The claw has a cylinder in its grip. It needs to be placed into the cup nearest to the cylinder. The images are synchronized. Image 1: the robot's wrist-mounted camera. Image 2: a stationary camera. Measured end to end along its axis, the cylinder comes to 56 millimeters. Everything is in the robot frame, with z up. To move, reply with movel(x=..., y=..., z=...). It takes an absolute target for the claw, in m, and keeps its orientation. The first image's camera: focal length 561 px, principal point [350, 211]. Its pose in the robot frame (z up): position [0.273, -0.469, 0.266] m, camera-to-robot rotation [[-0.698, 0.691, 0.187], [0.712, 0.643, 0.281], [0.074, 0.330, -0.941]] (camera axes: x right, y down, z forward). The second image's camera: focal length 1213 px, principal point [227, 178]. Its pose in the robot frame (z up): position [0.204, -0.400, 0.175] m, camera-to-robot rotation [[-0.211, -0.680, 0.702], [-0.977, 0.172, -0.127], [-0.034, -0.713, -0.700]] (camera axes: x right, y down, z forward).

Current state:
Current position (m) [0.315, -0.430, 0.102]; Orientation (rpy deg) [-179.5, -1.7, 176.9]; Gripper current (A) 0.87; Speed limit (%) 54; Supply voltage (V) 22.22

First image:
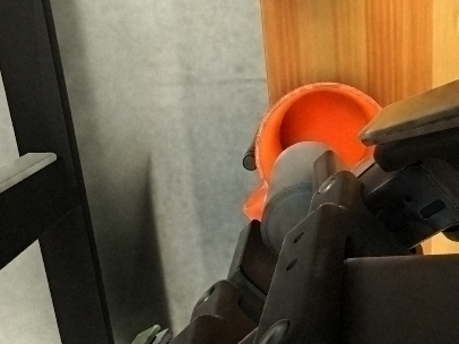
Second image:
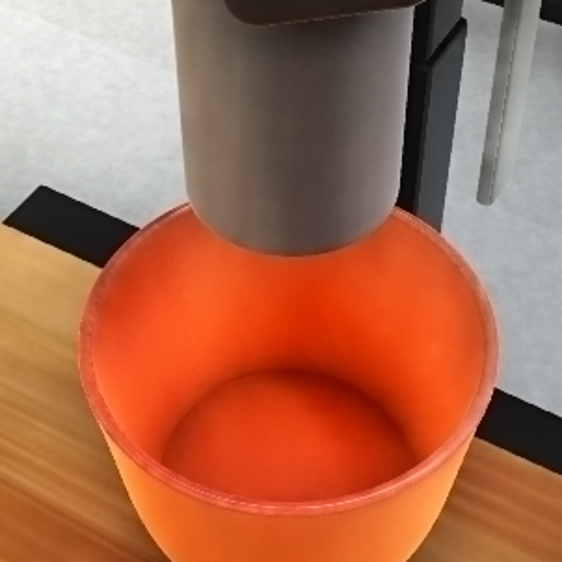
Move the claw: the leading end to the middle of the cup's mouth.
movel(x=0.307, y=-0.427, z=0.082)
